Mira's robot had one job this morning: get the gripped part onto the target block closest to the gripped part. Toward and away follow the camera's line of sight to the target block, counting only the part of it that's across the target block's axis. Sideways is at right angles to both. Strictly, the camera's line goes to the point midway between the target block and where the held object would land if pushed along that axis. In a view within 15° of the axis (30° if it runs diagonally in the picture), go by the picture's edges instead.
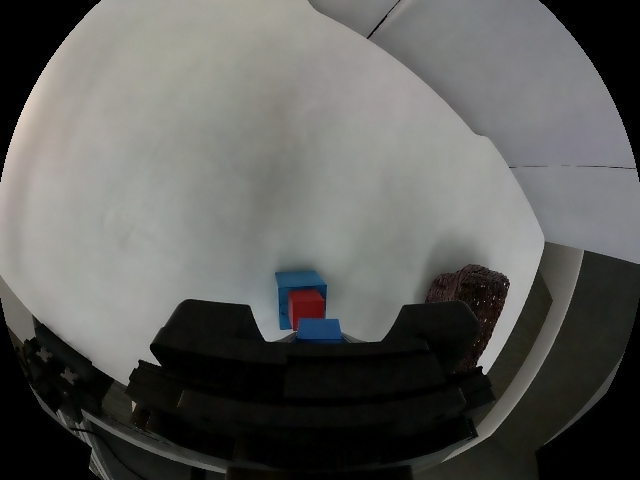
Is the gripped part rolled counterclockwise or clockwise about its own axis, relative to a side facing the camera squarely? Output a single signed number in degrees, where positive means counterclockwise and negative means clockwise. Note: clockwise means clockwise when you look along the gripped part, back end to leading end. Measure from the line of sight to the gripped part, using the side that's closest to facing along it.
-2
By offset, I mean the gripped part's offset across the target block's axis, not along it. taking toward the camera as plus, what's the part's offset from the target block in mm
+1.9 mm
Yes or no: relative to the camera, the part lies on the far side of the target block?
No
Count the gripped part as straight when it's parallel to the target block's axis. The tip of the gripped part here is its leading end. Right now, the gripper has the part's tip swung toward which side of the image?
Right
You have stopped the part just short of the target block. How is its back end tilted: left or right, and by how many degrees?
Left, 13°
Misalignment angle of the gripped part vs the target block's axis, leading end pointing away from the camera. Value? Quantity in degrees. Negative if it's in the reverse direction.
7
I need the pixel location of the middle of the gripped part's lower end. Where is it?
(318, 334)
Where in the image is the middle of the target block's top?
(308, 316)
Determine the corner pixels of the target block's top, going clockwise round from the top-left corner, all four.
(292, 302), (324, 300), (323, 328), (293, 331)
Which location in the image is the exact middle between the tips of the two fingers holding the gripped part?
(316, 336)
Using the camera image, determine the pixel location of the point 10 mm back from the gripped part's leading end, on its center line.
(318, 341)
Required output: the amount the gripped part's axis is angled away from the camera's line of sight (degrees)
32
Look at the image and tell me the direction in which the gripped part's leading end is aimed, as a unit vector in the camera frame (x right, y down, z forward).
[-0.01, -0.13, 0.99]
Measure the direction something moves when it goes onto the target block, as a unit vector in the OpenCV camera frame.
[-0.26, -0.16, 0.95]
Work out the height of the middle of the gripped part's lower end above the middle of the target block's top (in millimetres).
33.7
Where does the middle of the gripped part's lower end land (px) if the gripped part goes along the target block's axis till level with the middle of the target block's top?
(308, 314)
